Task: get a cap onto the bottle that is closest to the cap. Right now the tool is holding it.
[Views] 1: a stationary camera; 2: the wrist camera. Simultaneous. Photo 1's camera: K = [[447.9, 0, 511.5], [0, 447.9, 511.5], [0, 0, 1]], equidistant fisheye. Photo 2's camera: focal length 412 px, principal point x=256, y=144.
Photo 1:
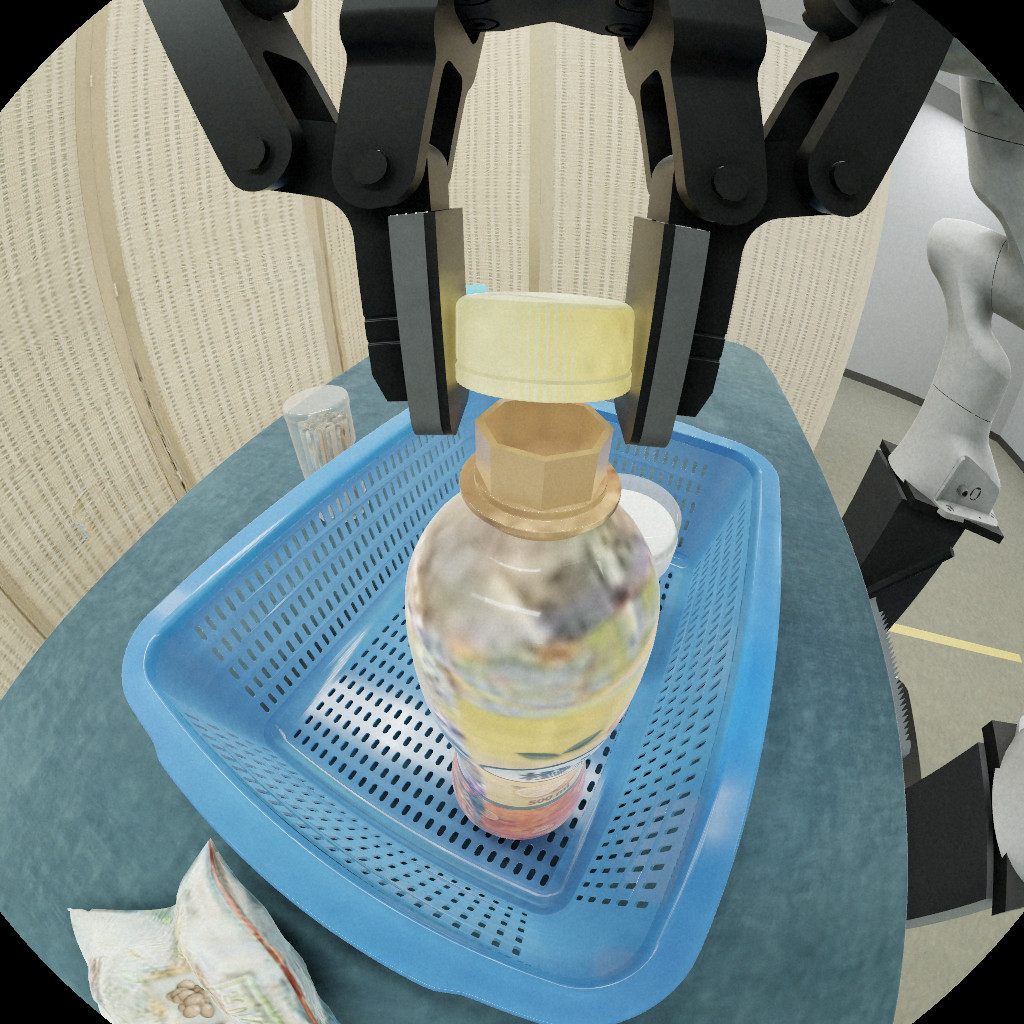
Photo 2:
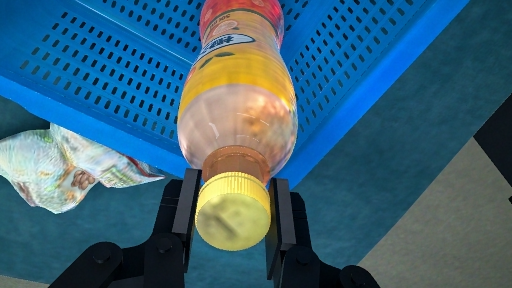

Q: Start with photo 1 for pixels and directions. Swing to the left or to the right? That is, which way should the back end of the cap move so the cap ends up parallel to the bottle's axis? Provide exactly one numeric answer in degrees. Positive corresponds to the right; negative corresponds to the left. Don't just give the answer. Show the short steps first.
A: Leading end at x=543, y=377
10 mm back along its center line: x=545, y=321
If it were straight, that would be at x=546, y=323
The difference has a component of 1.0 px to the left
At about 6.03 px/mm, that's 1.0 / 6.03 = 0.2 mm
Its back end leans asin(0.2 / 10) = 1° that way, so its leading end points to the right
Final answer: +1
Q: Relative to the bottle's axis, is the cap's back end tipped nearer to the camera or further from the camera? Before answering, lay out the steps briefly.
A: Leading end at x=543, y=377
10 mm back along its center line: x=545, y=321
If it were straight, that would be at x=546, y=323
The difference has a component of 2.4 px further from the camera
At about 1.59 px/mm, that's 2.4 / 1.59 = 1.5 mm
Its back end leans asin(1.5 / 10) = 9° that way, so its leading end points nearer to the camera
Final answer: Further
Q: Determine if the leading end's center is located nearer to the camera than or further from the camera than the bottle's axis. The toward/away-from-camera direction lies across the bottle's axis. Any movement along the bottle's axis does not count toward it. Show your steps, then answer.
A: Photo 1: leading end at x=543, y=377, bottle at x=544, y=423
Photo 2: leading end at x=233, y=202, bottle at x=235, y=192
Let g be the gap along the axis, d the offset away from photo 1's camera, and s the offset to the right in photo 1
s ≈ -0.8 mm
In photo 1 it looks 8.0 mm out along the axis: 0.88 g + 0.48 d = 8.0
In photo 2 it looks 4.2 mm out along the axis: 0.69 g - 0.72 d + 0.1 s = 4.2
Solving: g = 8.1 mm, d = 1.8 mm
Final answer: Further
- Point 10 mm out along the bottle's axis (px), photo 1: x=548, y=372
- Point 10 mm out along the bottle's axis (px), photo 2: x=234, y=208
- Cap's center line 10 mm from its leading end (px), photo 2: x=233, y=217
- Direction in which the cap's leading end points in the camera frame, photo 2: [-0.04, -0.47, 0.88]
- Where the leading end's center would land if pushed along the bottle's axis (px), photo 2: x=234, y=189
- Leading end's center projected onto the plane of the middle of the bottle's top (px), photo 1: x=540, y=418
